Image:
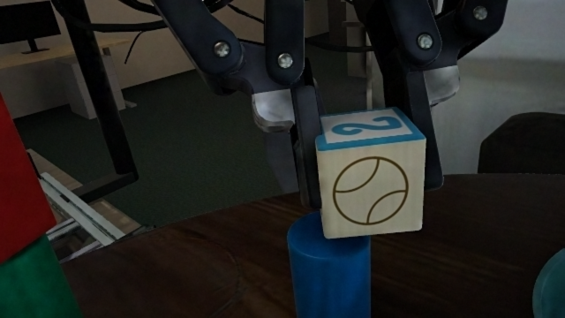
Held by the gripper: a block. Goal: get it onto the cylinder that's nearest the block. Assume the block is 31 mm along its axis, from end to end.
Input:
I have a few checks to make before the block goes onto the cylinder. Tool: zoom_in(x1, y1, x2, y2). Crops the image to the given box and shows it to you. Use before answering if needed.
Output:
zoom_in(240, 28, 530, 318)
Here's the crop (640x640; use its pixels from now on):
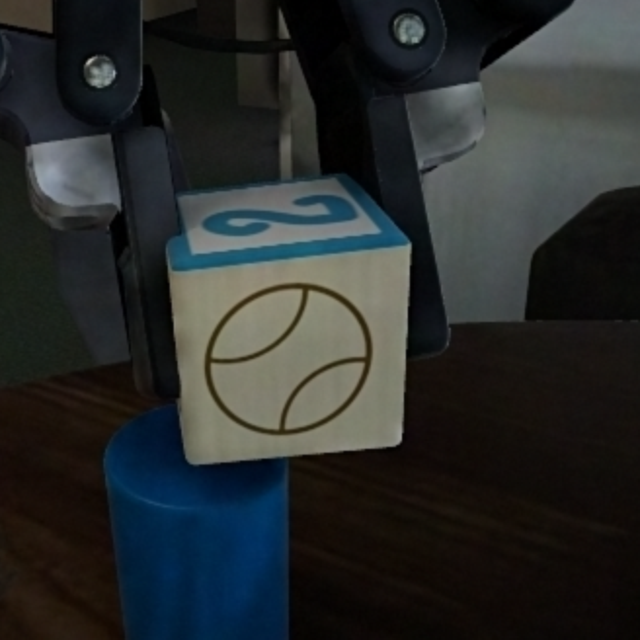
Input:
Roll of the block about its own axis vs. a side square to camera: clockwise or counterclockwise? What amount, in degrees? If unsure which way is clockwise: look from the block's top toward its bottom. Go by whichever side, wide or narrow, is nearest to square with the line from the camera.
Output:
Counterclockwise, 10.6°
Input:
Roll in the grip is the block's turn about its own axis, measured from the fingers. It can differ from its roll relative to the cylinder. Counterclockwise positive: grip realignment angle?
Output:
+6.6°
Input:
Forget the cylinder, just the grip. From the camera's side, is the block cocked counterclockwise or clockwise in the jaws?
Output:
clockwise
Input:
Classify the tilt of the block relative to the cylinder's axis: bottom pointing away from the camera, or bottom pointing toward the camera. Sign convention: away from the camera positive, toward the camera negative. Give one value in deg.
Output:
-0.9
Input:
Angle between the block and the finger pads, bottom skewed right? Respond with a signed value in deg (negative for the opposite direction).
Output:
-0.3
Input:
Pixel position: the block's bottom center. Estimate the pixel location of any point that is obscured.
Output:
[275, 401]
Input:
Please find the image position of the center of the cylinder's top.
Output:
[193, 449]
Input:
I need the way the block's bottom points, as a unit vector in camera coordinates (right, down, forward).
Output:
[0.11, 0.90, 0.42]
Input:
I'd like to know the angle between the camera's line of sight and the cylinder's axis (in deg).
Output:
52.9°
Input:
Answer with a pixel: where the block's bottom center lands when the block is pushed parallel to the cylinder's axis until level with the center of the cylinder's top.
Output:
[275, 445]
